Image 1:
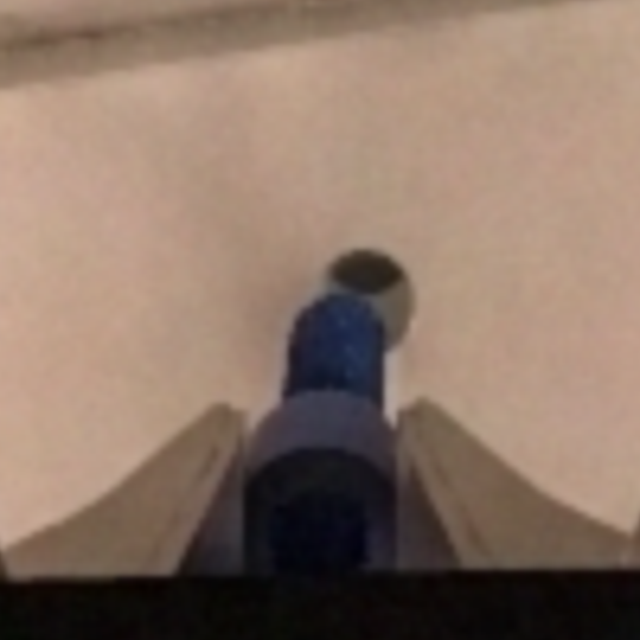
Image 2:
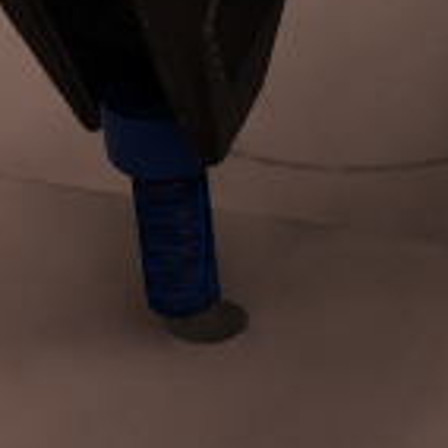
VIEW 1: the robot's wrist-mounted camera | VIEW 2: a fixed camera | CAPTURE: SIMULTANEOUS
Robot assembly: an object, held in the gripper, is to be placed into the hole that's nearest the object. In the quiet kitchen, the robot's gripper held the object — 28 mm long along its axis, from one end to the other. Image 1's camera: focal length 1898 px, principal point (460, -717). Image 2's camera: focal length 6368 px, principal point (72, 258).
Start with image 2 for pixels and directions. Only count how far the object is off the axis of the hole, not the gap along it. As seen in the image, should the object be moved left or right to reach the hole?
Right
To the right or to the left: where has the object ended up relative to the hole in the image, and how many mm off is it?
To the left, 2.4 mm
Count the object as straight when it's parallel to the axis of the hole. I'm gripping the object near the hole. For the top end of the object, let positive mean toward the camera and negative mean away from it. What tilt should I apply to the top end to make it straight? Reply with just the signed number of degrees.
-4
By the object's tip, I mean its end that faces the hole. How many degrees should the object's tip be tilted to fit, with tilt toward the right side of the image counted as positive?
-3°
